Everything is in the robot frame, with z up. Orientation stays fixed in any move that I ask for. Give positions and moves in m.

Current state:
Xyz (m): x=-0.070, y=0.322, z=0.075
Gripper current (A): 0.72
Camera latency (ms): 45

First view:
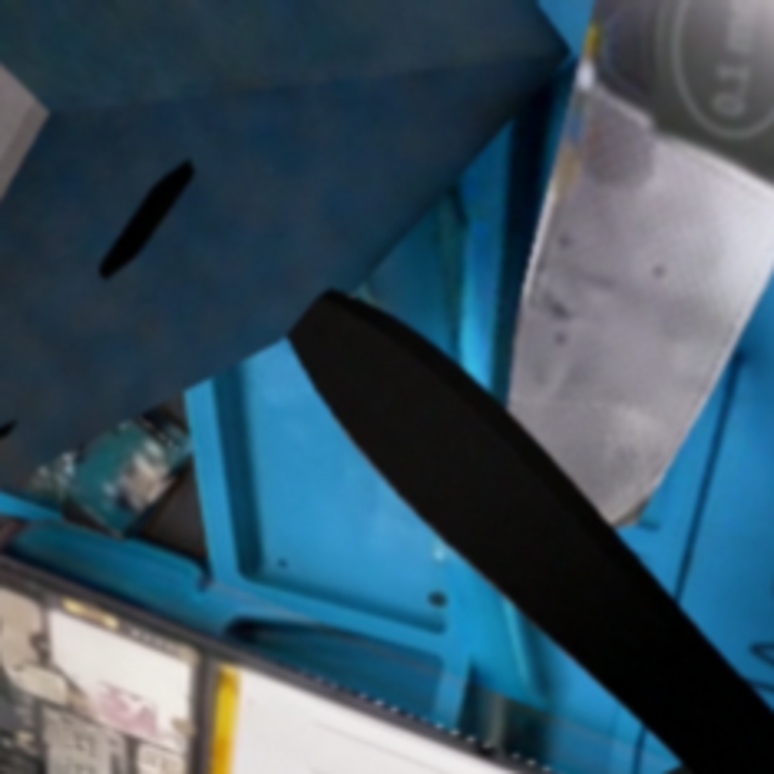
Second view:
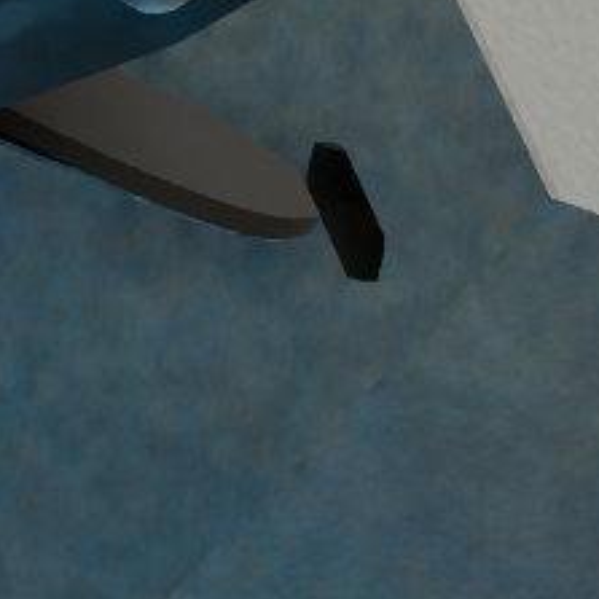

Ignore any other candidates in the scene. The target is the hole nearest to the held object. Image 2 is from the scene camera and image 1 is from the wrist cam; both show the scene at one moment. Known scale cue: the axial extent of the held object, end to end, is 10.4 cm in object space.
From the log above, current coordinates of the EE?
x=-0.070, y=0.322, z=0.075
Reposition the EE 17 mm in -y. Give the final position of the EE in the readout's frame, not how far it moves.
x=-0.070, y=0.305, z=0.075
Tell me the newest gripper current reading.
0.72 A
